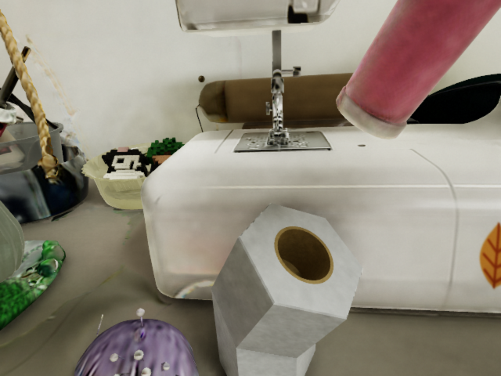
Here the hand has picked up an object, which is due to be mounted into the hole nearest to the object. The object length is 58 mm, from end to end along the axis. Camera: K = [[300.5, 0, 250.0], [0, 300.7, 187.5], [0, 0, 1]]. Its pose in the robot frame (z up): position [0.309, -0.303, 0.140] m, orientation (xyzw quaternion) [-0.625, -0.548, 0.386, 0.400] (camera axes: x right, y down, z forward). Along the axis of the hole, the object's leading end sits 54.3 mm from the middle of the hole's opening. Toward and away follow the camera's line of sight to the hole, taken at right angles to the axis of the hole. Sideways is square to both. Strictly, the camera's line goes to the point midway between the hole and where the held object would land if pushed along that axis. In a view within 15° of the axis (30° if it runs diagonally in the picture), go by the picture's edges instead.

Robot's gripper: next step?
Shift the object 10.1 mm right and 5.4 mm to the near side. Then guide it straight in.
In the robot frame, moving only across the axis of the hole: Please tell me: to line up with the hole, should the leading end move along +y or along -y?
+y
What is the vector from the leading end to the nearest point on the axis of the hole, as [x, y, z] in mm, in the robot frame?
[9.4, 3.9, -5.4]
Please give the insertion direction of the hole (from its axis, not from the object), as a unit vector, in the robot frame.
[-0.35, -0.34, -0.87]
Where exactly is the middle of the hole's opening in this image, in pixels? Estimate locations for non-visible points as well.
(304, 253)
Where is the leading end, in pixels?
(366, 117)
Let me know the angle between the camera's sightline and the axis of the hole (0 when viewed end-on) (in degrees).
45.9 deg
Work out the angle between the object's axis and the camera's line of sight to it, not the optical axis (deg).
70.5 deg
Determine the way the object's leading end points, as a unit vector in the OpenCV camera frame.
[-0.34, 0.67, 0.66]
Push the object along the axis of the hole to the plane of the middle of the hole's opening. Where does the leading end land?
(289, 229)
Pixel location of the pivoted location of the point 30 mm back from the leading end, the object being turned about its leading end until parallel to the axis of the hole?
(441, 7)
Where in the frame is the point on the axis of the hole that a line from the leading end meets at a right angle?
(393, 141)
